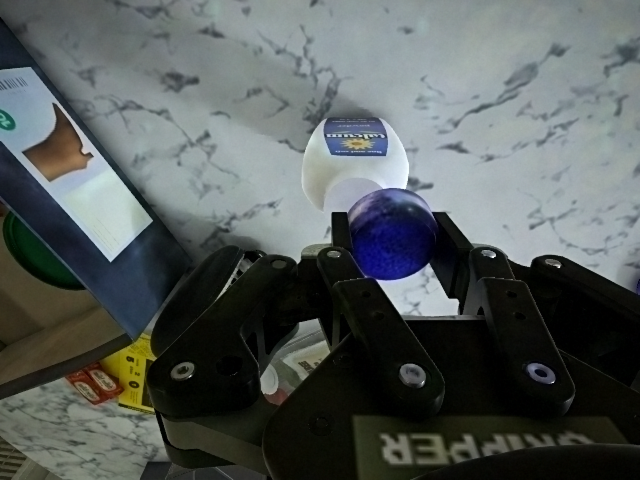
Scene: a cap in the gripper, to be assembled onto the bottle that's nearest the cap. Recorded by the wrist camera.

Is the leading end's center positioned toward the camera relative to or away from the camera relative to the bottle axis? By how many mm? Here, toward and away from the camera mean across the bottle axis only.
6.1 mm toward
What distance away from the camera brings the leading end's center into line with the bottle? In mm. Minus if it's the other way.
6.1
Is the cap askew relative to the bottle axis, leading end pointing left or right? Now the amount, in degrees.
3° left
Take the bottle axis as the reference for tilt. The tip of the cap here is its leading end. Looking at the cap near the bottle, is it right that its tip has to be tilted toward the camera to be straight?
No
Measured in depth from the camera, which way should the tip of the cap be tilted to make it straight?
Away from the camera
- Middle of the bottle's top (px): [356, 208]
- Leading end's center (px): [387, 226]
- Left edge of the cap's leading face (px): [343, 233]
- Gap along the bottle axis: 36.4 mm
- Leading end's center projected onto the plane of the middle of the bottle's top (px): [380, 195]
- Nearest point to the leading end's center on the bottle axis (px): [358, 242]
